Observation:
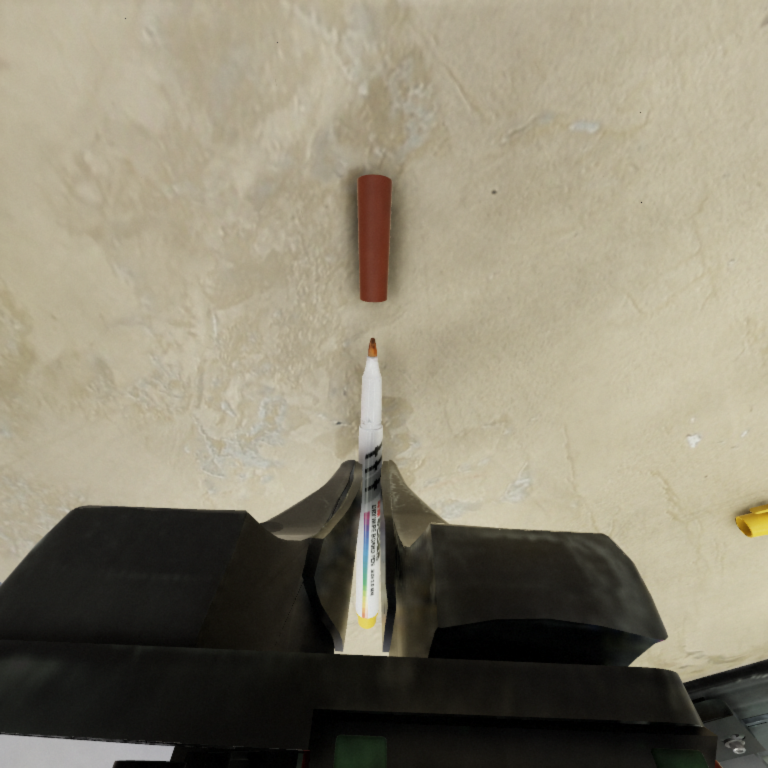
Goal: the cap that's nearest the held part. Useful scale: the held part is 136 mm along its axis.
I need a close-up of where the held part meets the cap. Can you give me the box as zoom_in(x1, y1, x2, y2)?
zoom_in(300, 260, 460, 420)
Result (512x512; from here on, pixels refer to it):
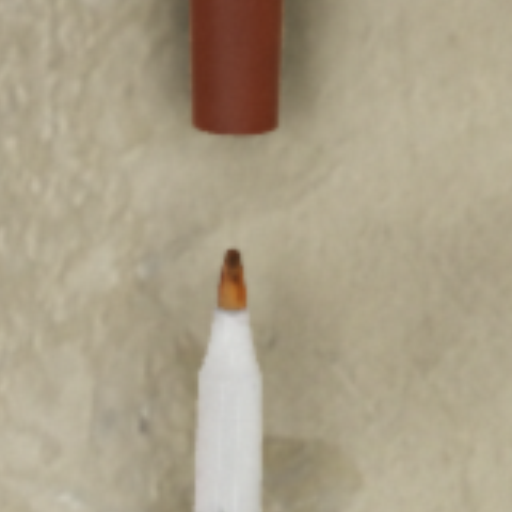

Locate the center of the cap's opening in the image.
(235, 125)

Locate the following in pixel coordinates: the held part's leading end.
(232, 248)

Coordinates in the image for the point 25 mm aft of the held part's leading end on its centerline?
(228, 445)

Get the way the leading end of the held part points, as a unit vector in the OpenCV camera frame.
[0.03, -0.97, -0.23]

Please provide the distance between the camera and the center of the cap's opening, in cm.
13.8 cm

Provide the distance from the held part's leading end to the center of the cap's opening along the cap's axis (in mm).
12.9 mm

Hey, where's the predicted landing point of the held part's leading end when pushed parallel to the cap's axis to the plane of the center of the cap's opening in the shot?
(234, 142)

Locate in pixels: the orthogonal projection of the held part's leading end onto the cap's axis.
(234, 226)

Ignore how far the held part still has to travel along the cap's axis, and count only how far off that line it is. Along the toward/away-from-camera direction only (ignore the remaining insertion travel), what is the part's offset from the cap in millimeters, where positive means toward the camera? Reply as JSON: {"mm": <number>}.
{"mm": 8.5}

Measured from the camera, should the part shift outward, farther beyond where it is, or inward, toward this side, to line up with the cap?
Outward

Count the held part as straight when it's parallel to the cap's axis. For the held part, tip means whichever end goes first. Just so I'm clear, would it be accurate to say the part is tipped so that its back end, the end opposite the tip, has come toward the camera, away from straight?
Yes

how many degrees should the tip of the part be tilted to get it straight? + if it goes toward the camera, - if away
+14°

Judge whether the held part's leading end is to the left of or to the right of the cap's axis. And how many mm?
Left, 0.1 mm
